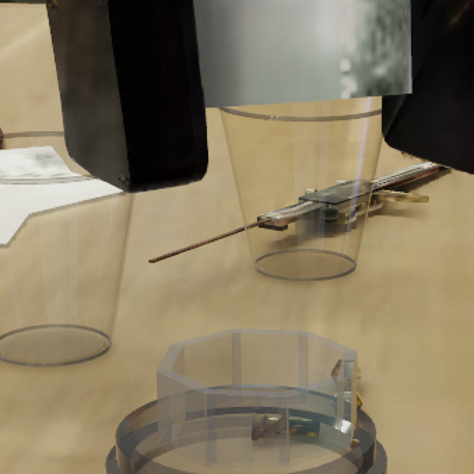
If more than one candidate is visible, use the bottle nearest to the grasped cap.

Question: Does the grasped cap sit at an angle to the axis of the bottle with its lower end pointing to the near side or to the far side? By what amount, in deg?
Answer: near side, 11°
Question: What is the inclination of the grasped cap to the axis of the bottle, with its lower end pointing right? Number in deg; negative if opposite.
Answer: 4
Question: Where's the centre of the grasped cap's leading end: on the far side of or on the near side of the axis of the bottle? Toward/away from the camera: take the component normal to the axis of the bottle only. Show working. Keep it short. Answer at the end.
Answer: Lower end at (276, 101), bottle at (258, 360)
Gap along the axis ≈ 27.7 mm
Pushed straight on, it lands at (279, 372)
Its miss has a component of 12.1 px to the near side
Scale that way ≈ 3.38 px/mm
Offset = 12.1 / 3.38 = 3.6 mm
=> near side
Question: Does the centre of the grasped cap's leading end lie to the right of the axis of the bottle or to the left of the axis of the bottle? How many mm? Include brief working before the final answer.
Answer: Lower end at (276, 101), bottle at (258, 360)
Gap along the axis ≈ 27.7 mm
Pushed straight on, it lands at (279, 372)
Its miss has a component of 20.7 px right
Scale that way ≈ 9.75 px/mm
Offset = 20.7 / 9.75 = 2.1 mm
=> right, 2.1 mm
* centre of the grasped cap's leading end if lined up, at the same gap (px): (254, 94)
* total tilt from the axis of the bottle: 11°
